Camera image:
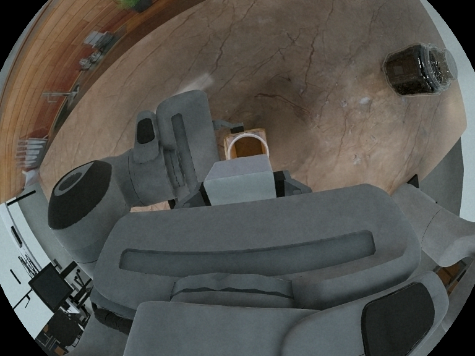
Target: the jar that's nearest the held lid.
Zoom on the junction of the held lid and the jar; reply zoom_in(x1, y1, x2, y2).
zoom_in(190, 110, 300, 220)
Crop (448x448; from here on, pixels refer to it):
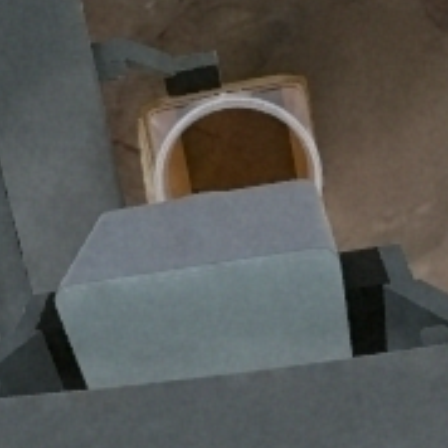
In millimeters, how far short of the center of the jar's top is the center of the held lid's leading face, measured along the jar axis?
Unclear when looking along the axis: roughly 29 to 51 mm. A side view would settle it.
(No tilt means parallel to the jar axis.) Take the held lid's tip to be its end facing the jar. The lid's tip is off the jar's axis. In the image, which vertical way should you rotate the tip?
Down
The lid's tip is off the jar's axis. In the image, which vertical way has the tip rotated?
Up
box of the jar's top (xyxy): [157, 101, 321, 263]
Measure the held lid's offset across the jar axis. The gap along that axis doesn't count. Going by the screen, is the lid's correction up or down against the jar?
The correction is up on the screen.
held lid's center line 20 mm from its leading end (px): (221, 339)
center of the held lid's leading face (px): (225, 289)
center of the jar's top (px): (238, 183)
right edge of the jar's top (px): (321, 185)
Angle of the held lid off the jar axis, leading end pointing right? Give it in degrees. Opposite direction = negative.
2
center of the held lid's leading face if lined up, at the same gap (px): (240, 211)
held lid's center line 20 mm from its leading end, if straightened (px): (224, 316)
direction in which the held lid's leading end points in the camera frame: [0.08, -0.53, 0.84]
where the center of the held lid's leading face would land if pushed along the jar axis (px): (226, 247)
